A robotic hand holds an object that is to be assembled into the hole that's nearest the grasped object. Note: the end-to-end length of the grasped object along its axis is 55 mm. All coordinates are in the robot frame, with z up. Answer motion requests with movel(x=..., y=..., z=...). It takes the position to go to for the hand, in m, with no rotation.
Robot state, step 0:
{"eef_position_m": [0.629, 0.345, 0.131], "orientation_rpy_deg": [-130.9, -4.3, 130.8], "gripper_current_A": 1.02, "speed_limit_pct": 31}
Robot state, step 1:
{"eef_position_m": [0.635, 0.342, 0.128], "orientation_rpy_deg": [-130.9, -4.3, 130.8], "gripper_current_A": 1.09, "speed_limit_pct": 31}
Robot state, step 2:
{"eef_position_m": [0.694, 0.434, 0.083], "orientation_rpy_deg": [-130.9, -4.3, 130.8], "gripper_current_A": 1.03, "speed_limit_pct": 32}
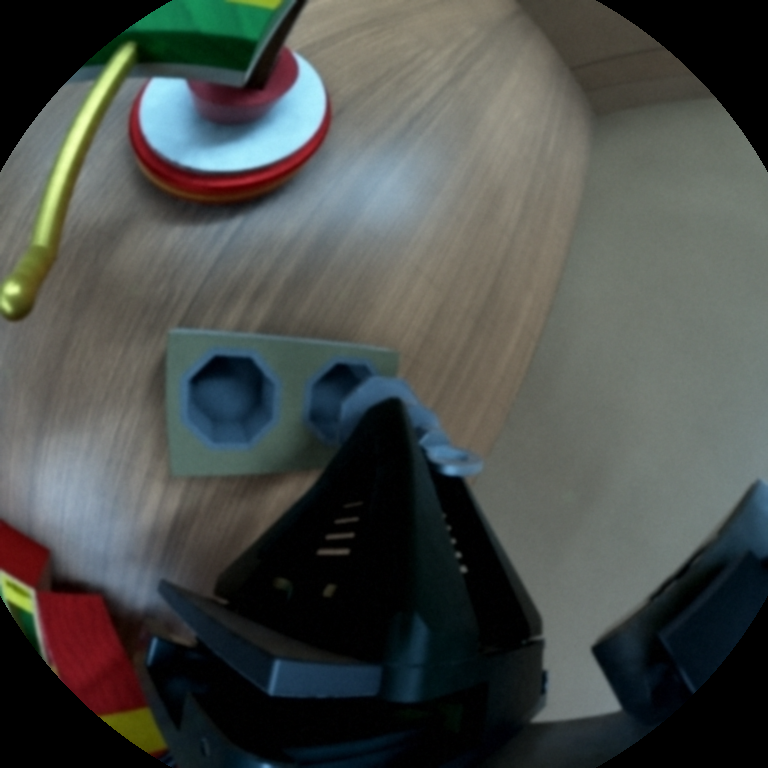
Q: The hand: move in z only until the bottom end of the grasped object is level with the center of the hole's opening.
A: movel(x=0.694, y=0.434, z=0.056)

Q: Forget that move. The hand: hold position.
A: movel(x=0.694, y=0.434, z=0.083)

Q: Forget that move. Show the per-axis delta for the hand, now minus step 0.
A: [0.065, 0.089, -0.048]
